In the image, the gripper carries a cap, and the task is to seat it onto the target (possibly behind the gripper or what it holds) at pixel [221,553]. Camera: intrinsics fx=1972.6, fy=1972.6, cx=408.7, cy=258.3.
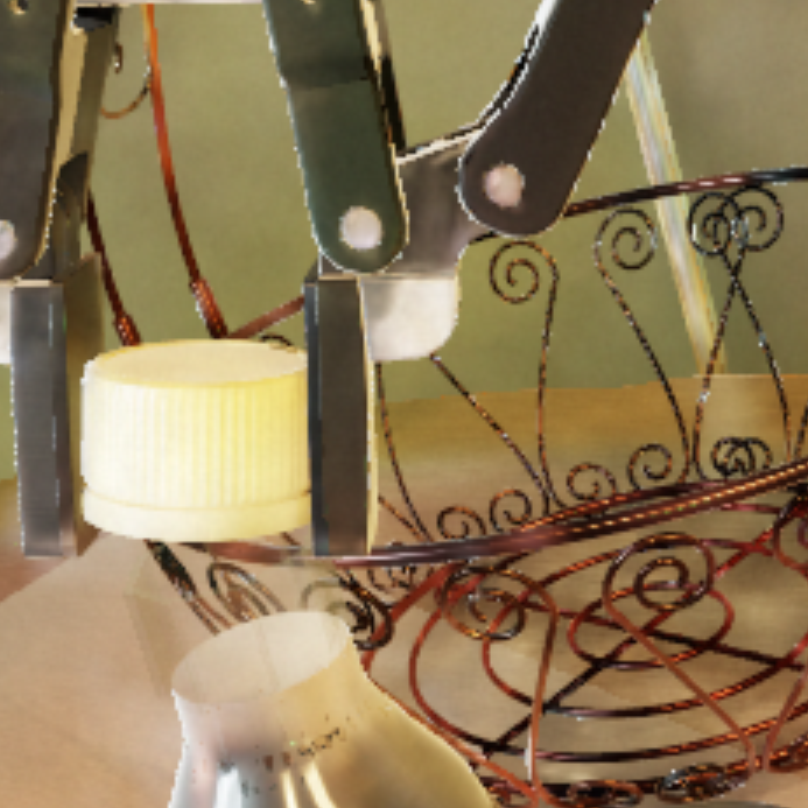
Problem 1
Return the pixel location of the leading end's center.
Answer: (205, 506)
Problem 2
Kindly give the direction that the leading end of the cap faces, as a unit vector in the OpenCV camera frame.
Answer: [-0.01, 0.99, 0.14]
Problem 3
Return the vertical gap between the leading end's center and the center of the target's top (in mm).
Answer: 5.7 mm
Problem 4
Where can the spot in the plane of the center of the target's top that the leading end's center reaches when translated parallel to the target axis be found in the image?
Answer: (217, 544)
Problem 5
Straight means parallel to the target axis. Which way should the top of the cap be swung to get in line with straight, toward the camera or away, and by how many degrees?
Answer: Toward the camera, 4°
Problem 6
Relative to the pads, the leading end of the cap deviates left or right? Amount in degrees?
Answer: left, 1°
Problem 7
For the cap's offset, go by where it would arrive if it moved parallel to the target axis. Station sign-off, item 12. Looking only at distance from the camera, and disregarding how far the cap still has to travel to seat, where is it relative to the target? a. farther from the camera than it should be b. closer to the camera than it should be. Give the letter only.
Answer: a
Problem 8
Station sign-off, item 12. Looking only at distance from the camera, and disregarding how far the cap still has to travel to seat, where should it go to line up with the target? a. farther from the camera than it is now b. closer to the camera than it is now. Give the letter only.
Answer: b
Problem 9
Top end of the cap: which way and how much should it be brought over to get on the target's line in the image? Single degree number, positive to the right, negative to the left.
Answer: -17°
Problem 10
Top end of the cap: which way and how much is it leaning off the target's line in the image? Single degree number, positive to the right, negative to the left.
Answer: 17°
